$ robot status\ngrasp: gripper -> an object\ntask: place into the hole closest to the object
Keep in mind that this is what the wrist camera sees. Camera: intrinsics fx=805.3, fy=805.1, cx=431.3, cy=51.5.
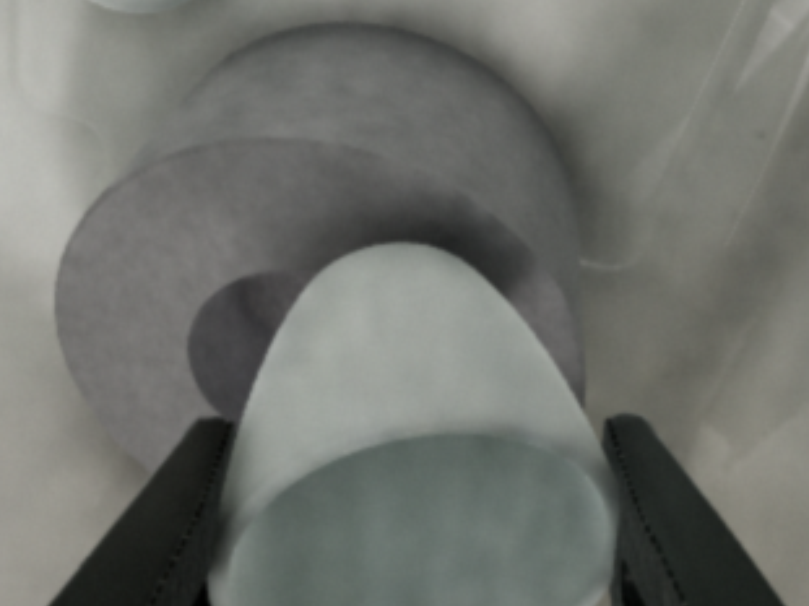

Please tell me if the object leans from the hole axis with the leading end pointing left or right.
Left
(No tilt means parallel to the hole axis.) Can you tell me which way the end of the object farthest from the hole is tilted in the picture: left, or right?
Right
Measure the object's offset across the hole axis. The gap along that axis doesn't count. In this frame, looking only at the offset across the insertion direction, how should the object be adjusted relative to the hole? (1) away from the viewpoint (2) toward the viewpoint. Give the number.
1
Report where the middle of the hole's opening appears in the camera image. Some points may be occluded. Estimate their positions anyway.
[311, 372]
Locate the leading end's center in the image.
[392, 315]
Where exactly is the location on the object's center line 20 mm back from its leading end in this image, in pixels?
[406, 431]
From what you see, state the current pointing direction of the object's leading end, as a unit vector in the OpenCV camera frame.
[-0.14, -0.42, 0.90]
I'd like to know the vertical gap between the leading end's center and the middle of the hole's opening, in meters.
0.0049
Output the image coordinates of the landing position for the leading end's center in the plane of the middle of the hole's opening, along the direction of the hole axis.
[397, 292]
